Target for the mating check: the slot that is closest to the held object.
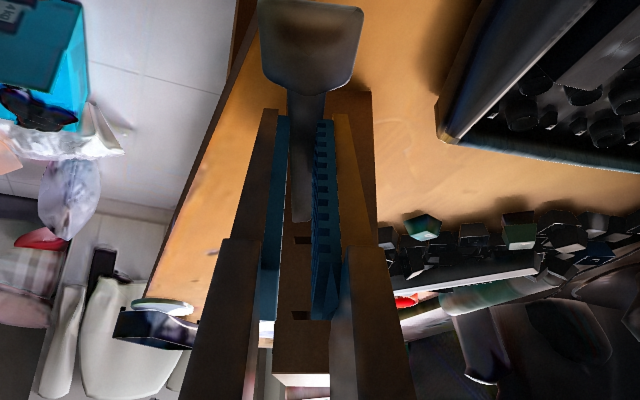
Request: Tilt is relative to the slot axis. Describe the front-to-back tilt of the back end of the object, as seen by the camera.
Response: Leaning away from the camera
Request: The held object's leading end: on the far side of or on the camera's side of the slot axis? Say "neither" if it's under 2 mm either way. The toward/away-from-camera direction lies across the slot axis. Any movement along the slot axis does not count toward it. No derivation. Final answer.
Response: Camera's side
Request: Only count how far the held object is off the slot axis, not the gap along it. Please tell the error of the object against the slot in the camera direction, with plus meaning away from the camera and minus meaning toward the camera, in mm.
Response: -2.8 mm
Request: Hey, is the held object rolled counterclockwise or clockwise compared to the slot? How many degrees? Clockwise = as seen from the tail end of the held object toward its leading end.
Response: 1° counterclockwise
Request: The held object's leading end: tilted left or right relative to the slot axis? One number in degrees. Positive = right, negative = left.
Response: -8
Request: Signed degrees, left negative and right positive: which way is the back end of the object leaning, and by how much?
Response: +8°
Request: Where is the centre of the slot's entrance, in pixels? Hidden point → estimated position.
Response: (307, 240)
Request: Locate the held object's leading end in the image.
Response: (301, 221)
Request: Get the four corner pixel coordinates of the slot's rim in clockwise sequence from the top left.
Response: (293, 236), (321, 236), (321, 244), (293, 244)
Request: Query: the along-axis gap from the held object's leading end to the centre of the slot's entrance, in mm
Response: 22.7
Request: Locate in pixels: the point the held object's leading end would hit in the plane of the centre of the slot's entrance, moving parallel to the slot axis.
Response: (305, 248)
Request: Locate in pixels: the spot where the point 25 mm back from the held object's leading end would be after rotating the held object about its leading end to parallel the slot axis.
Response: (295, 179)
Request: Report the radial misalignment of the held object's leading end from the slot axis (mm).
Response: 3.0
